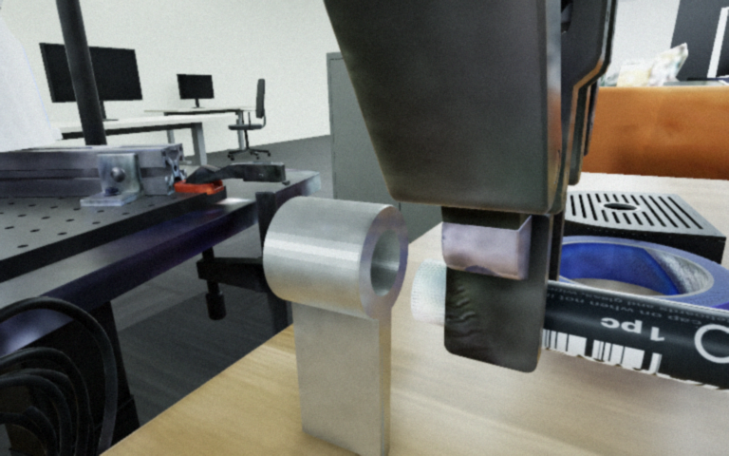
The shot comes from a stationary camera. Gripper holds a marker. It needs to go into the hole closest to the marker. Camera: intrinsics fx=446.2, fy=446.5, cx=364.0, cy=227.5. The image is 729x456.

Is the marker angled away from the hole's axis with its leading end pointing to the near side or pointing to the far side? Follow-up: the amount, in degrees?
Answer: 1 degree to the far side
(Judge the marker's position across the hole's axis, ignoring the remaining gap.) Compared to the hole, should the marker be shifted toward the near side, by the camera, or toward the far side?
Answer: Toward the near side, 3.3 mm.
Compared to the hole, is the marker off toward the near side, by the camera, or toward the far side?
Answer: Toward the far side, 3.3 mm.
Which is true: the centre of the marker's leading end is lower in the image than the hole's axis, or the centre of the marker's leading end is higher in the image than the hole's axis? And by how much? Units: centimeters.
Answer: 0.57 cm lower
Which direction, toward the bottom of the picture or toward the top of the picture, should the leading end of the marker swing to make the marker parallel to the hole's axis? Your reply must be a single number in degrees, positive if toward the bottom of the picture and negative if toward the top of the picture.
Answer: 1
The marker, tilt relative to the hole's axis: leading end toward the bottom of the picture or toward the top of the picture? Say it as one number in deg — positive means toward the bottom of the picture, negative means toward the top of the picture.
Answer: -1
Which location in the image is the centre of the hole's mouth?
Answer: [386, 262]
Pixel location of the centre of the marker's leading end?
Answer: [423, 289]
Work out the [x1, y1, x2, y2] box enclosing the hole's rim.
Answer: [370, 229, 400, 296]
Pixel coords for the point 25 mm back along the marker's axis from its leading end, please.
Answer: [512, 307]
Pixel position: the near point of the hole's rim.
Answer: [371, 259]
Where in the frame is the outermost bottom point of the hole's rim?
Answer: [380, 296]
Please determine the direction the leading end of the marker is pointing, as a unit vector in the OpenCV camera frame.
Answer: [-0.87, -0.12, 0.48]
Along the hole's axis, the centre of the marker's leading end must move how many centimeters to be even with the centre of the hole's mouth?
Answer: 1.13 cm
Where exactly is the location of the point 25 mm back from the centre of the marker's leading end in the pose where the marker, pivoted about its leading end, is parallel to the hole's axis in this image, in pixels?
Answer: [512, 306]
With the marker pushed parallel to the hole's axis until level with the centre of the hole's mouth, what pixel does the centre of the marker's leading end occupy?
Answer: [387, 282]
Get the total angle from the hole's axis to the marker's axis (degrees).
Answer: 1
